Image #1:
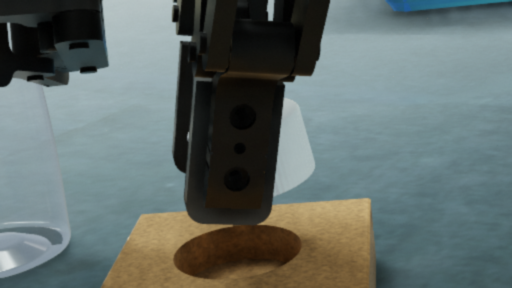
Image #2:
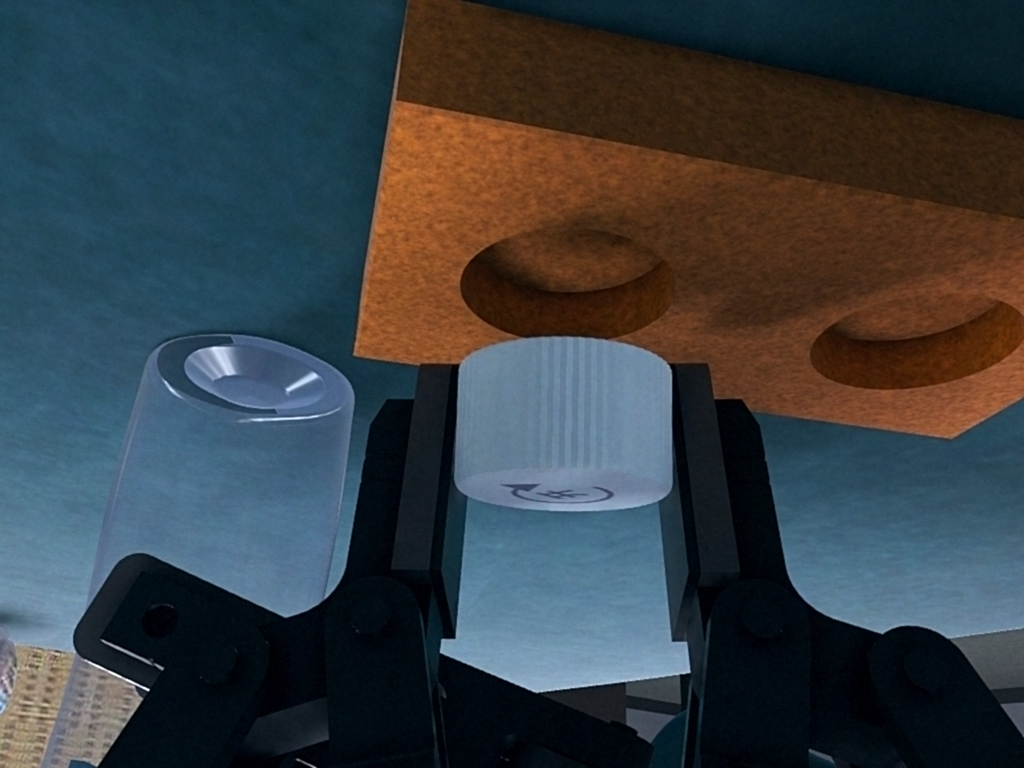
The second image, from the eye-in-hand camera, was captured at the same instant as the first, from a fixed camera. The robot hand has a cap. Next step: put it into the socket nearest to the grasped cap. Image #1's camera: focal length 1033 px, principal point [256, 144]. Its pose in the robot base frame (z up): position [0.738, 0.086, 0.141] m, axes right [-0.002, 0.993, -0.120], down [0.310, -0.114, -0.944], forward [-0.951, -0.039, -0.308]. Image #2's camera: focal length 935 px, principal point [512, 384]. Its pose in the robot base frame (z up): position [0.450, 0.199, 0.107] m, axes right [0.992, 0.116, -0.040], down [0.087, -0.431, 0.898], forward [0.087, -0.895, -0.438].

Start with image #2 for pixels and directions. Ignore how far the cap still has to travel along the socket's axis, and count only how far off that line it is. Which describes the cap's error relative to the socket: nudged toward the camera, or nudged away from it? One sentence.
It's nudged toward the camera.
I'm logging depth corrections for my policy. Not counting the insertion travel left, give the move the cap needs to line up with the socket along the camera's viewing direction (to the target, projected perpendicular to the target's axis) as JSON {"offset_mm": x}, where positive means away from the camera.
{"offset_mm": 8.8}
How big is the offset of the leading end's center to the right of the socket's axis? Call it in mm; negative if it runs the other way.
-0.3
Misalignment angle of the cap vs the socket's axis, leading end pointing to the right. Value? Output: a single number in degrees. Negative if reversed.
0
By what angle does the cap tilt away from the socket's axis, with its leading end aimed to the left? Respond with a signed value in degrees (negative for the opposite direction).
0
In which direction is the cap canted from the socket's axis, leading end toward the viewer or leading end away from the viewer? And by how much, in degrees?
Toward, 8°
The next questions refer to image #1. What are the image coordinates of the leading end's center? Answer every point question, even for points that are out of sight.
[259, 179]
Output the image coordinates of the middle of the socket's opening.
[237, 250]
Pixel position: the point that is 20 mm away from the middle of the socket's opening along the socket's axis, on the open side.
[228, 184]
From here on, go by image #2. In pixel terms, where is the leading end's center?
[564, 372]
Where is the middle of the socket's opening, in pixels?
[567, 291]
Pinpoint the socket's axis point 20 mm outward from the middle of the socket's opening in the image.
[566, 399]
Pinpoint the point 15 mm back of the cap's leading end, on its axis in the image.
[562, 470]
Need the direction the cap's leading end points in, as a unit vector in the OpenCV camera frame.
[0.04, -0.95, 0.30]
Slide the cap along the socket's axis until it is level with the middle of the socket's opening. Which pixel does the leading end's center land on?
[566, 262]
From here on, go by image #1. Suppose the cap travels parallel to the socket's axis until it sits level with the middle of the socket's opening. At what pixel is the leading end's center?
[268, 244]
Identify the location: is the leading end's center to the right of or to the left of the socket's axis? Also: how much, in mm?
Right, 8.7 mm
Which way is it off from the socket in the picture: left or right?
Right
